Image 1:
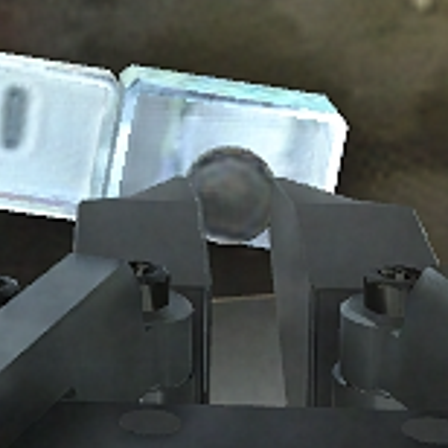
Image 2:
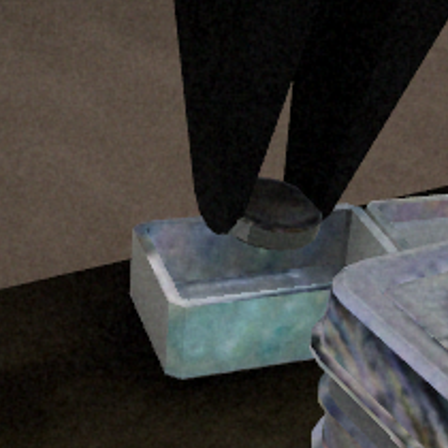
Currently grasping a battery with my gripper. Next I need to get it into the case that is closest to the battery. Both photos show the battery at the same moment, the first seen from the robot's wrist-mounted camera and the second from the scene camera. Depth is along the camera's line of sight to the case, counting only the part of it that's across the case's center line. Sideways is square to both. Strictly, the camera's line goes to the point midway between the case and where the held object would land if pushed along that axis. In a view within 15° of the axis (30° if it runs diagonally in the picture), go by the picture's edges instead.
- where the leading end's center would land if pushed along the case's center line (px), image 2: (263, 240)
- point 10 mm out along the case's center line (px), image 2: (283, 167)
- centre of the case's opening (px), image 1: (225, 169)
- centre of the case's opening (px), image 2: (275, 250)
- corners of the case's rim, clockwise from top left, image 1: (136, 92), (337, 123), (312, 244), (114, 214)
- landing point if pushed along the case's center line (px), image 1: (226, 187)
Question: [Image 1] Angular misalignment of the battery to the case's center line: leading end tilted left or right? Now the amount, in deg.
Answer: 3 degrees right
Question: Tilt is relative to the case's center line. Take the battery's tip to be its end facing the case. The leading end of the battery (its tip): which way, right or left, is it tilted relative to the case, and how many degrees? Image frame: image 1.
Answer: Right, 3°
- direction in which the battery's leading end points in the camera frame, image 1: [0.05, -0.05, 1.00]
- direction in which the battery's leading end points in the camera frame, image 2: [-0.30, 0.86, 0.42]
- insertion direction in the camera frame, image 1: [-0.05, -0.15, 0.99]
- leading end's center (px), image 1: (229, 191)
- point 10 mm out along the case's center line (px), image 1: (238, 194)
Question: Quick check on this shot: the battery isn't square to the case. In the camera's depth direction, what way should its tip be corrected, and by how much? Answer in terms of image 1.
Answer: Toward the camera, 8°
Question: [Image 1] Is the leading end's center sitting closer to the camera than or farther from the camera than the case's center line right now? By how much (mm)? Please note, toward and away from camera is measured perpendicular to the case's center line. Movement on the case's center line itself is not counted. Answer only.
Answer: 2.1 mm farther
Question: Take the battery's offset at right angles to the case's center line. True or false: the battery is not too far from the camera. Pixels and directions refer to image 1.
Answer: False
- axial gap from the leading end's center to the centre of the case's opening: 1.9 mm
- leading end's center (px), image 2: (265, 225)
